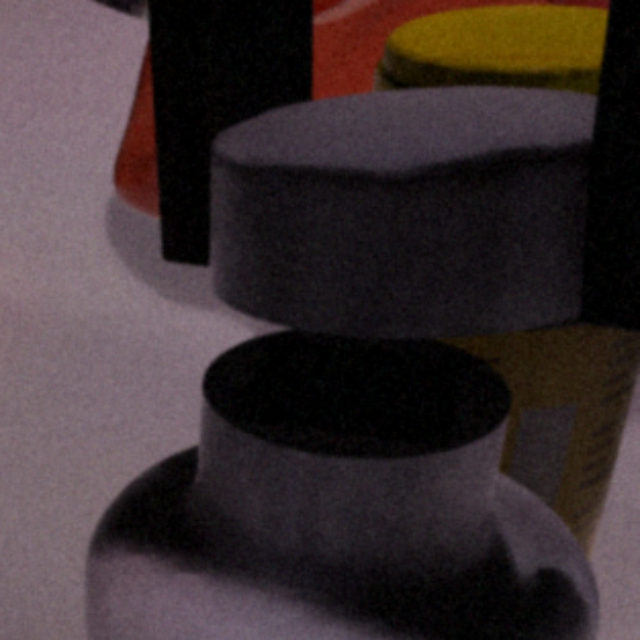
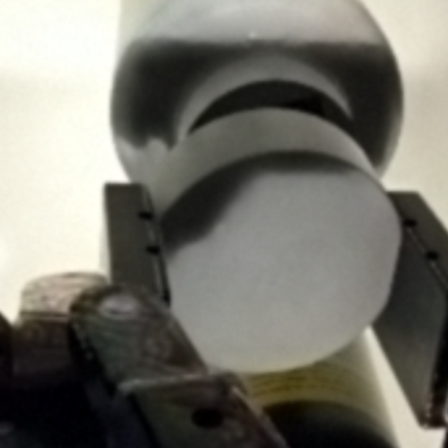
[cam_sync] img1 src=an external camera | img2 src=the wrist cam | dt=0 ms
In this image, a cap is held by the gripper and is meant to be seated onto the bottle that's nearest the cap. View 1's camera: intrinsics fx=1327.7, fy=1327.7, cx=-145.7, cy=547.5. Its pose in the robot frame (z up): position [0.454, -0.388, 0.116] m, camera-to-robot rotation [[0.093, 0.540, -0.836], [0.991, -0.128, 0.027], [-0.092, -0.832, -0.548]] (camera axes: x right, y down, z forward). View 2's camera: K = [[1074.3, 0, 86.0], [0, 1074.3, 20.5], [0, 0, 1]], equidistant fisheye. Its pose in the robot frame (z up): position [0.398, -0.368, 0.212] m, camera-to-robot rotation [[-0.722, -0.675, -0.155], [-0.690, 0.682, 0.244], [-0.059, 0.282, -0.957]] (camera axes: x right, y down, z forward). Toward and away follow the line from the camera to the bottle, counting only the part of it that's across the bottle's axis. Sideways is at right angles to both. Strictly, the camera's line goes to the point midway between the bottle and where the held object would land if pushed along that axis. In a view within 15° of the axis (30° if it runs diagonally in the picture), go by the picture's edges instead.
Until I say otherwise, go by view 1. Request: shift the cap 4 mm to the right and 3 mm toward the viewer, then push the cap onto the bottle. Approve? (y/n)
No. That move goes the wrong way. Swing the cap's rear end 4 degrees to the right and 4 degrees toward the viewer, pivoting on its leading end. Shift the cap 4 mm to the left and 3 mm toward the viewer. Then slide it straight on.
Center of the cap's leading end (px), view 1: x=409, y=271
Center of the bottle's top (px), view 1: x=352, y=386
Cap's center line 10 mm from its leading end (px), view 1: x=416, y=173
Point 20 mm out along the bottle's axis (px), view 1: x=375, y=203
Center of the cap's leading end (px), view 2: x=260, y=221
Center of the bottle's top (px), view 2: x=271, y=166
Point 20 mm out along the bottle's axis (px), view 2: x=284, y=220
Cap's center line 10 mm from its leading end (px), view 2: x=271, y=254
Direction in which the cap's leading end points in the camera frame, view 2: [-0.03, -0.33, 0.94]
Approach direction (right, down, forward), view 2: [0.06, -0.28, 0.96]
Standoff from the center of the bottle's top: 12 mm
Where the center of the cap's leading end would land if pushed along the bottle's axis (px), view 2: x=253, y=189
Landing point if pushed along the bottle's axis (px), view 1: x=393, y=377

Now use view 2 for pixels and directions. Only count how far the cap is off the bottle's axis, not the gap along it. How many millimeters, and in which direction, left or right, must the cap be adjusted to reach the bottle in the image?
4 mm, right

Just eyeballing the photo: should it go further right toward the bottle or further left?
It should go further right.
